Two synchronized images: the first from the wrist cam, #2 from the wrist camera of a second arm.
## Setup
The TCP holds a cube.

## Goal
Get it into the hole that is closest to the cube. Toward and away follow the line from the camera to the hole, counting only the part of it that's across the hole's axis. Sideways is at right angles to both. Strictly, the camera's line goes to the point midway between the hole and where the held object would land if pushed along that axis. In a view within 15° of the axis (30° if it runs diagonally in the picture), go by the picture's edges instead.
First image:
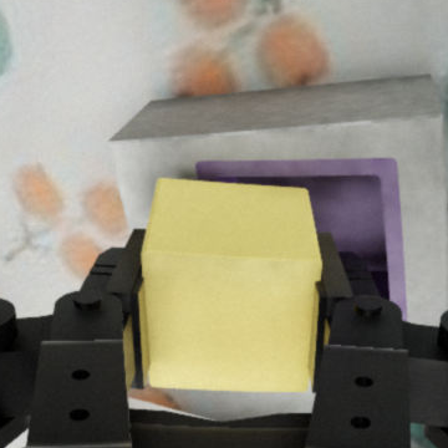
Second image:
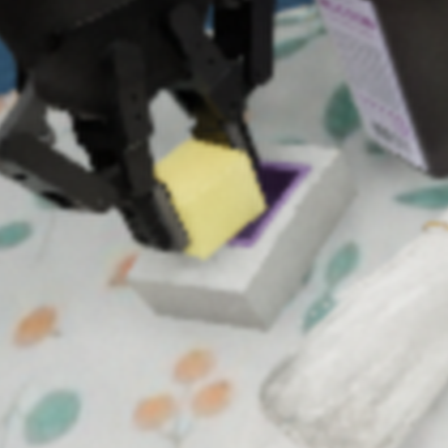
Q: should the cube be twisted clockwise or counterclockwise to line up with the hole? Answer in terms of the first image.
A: counterclockwise
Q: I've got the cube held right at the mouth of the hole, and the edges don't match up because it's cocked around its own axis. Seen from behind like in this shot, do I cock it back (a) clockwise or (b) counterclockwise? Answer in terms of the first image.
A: b
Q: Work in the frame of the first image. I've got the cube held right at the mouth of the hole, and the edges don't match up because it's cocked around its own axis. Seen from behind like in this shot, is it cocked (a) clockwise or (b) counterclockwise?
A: a
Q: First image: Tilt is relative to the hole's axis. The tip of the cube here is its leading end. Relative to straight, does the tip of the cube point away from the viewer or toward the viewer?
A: away
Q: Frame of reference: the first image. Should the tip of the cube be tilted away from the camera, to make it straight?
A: No
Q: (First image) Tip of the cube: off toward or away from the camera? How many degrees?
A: Away, 3°
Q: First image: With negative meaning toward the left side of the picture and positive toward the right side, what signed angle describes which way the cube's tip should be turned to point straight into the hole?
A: +10°
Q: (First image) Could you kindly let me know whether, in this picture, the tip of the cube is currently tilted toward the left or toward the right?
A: The tip is tilted toward the left.
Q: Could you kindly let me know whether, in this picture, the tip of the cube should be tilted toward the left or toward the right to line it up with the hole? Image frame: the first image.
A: The tip should be tilted toward the right.
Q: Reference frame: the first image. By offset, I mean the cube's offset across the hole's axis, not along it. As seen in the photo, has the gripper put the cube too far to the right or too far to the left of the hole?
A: It has put it too far to the left.
